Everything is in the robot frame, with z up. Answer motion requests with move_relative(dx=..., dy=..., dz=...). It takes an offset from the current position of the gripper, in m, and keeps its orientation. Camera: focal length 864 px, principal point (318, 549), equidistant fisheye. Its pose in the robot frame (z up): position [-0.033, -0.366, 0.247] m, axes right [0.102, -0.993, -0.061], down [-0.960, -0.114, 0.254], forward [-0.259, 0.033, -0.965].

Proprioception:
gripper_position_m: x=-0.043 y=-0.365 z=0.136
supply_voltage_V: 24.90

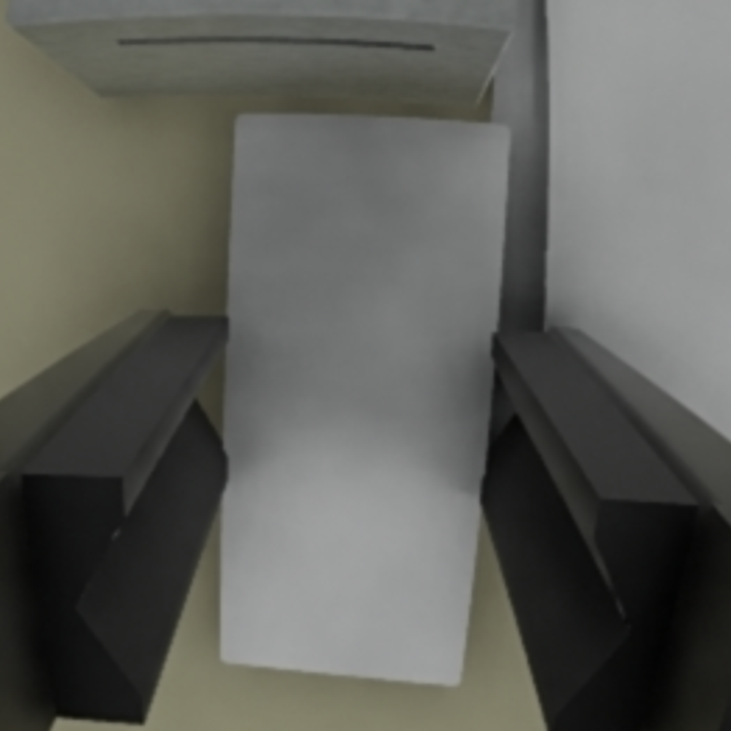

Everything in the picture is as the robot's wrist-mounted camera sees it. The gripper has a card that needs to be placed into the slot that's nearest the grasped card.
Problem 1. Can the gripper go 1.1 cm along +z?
move_relative(dx=0.000, dy=0.000, dz=0.011)
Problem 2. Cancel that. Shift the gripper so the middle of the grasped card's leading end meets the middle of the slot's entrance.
move_relative(dx=0.004, dy=0.011, dz=0.015)
